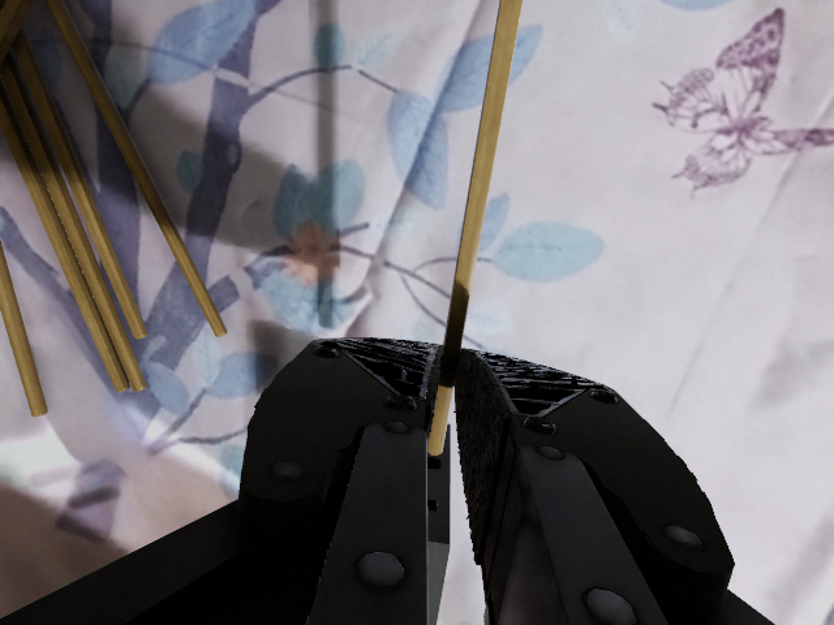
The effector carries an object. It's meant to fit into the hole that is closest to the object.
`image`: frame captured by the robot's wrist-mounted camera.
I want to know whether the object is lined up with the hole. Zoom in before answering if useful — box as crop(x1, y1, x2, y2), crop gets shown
crop(350, 370, 490, 510)
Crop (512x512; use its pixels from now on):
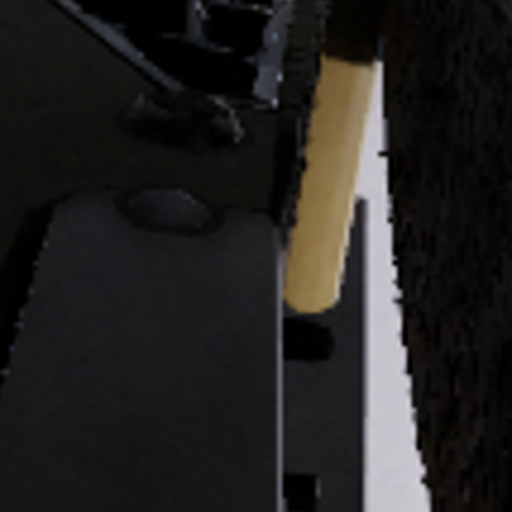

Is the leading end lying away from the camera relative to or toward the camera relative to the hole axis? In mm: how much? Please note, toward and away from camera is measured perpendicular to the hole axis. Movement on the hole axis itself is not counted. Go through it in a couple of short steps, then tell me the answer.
Leading end at (305, 301), hole at (299, 339)
Gap along the axis ≈ 6.4 mm
Pushed straight in, it lands at (296, 362)
Its miss has a component of 23.2 px toward the camera
Scale that way ≈ 6.96 px/mm
Offset = 23.2 / 6.96 = 3.3 mm
So: toward, 3.3 mm

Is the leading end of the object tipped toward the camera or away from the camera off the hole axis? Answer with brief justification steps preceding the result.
If it were straight, the object would be seen about 56° from end-on
It's seen about 61° from end-on
Its rear end leans 61 - 56 = 5° away from the camera, so its leading end points toward the camera
So: toward
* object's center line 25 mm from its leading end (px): (352, 32)
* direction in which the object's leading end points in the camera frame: [-0.15, 0.97, 0.21]
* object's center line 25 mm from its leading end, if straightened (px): (344, 42)
